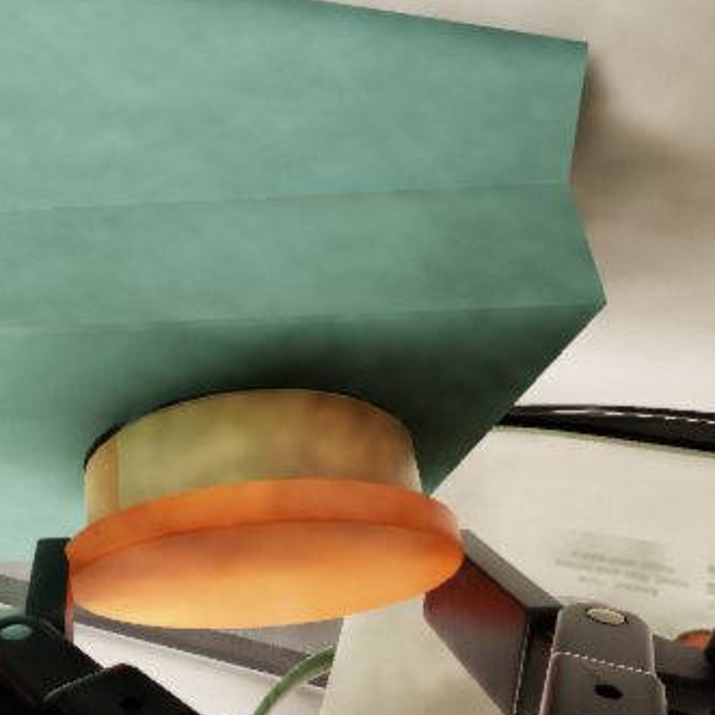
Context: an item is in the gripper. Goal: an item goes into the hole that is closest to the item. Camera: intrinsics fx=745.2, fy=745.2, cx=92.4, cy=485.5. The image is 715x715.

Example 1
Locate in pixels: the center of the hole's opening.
(242, 467)

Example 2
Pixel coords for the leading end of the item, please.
(242, 465)

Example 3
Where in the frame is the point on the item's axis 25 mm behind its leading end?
(254, 576)

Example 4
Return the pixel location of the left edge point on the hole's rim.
(86, 481)

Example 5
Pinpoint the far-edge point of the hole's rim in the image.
(247, 521)

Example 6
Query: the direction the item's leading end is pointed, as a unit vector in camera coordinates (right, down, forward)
[-0.02, -0.92, 0.39]

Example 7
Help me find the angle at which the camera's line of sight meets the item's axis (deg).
66 deg

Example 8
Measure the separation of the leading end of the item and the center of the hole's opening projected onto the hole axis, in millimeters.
1 mm

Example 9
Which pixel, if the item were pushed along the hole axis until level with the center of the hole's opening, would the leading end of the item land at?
(241, 460)

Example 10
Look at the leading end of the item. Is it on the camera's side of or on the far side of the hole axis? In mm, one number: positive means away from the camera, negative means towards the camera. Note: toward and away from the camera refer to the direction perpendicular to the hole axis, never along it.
-4

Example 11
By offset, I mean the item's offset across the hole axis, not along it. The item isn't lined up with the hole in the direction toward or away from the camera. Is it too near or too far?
Too near

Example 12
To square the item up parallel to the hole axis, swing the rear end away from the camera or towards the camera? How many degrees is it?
0 deg
